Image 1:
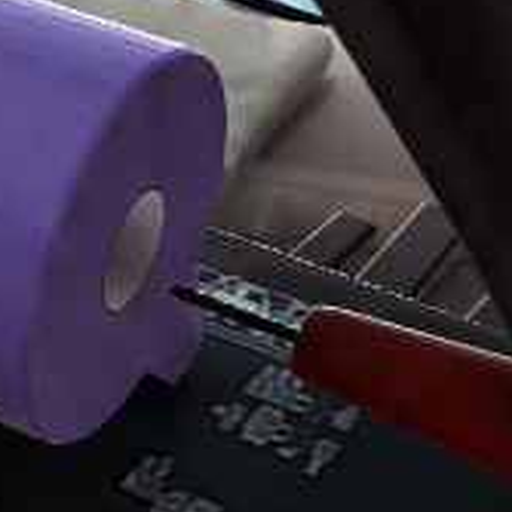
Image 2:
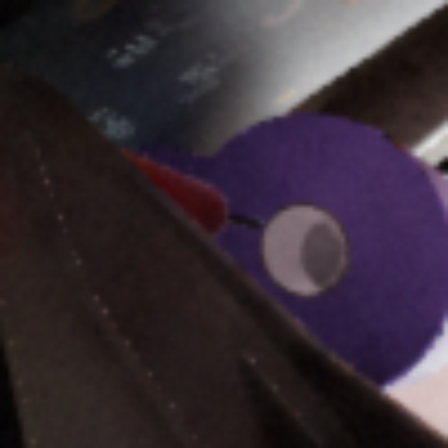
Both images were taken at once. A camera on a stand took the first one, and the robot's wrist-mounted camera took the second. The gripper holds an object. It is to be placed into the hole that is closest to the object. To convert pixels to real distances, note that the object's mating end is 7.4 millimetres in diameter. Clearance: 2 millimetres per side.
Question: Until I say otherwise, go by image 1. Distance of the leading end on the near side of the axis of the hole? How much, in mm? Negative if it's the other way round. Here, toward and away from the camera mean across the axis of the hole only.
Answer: -5.3
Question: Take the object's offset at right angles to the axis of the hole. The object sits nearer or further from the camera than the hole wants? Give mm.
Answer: Further, 5.3 mm.
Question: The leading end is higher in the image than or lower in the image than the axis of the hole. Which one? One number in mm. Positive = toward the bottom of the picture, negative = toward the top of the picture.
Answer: 2.1
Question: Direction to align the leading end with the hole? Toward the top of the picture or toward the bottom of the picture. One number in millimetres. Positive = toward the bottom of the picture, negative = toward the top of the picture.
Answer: -2.1
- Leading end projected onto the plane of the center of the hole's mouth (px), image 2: (267, 226)
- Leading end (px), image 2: (262, 225)
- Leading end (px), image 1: (163, 286)
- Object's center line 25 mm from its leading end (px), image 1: (428, 387)
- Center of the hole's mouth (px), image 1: (134, 250)
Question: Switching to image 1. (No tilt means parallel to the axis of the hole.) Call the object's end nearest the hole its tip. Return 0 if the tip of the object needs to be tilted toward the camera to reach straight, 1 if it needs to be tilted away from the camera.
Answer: 1
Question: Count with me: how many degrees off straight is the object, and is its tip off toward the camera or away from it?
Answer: 9 degrees, toward the camera.
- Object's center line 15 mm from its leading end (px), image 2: (199, 211)
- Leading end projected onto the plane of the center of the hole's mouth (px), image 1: (144, 279)
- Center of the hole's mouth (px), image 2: (303, 249)
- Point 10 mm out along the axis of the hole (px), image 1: (236, 288)
